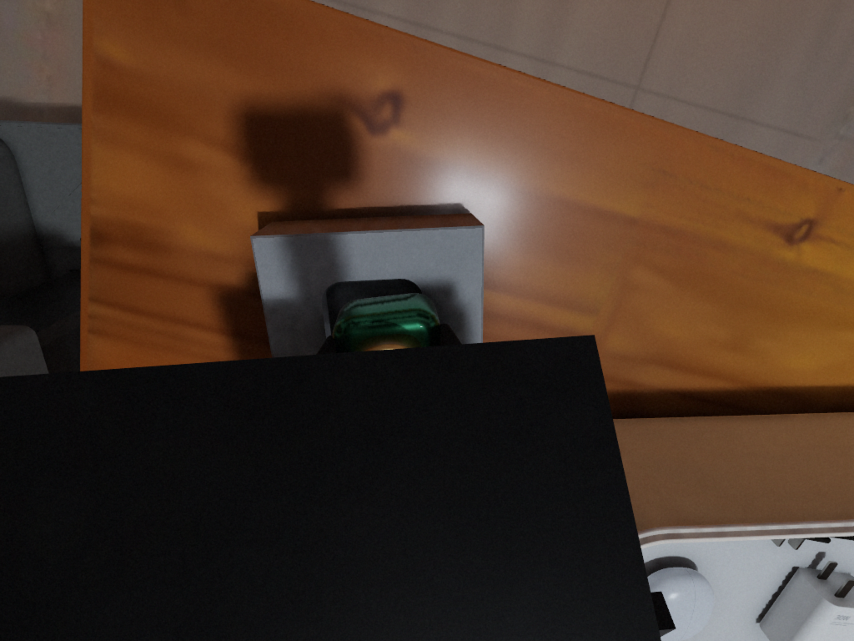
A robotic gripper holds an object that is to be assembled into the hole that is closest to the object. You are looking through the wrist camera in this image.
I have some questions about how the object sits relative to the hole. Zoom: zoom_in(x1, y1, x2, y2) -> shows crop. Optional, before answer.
zoom_in(230, 220, 440, 430)
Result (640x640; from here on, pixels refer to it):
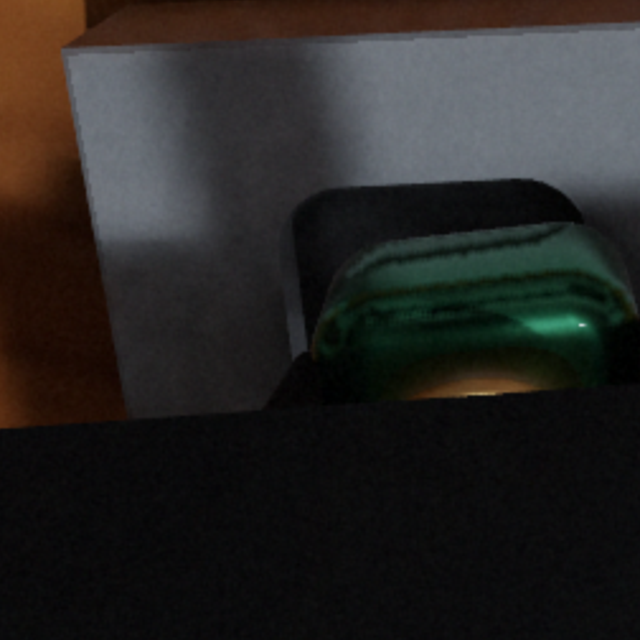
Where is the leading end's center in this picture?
(489, 363)
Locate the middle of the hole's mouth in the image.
(441, 328)
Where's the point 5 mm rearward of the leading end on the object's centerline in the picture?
(489, 379)
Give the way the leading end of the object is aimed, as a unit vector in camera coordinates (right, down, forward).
[-0.07, -0.37, 0.93]
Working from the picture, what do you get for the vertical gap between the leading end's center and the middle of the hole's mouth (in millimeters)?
2.3
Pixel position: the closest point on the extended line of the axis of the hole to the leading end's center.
(440, 334)
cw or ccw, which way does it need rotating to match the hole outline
cw
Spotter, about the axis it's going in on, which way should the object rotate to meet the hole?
Clockwise
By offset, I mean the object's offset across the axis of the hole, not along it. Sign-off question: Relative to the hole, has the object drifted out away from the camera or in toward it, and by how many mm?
Out away from the camera, 3.8 mm
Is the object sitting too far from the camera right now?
Yes
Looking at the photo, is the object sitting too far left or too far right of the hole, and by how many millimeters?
Too far right, 7.0 mm
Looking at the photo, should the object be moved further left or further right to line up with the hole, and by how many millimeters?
Further left, 7.0 mm
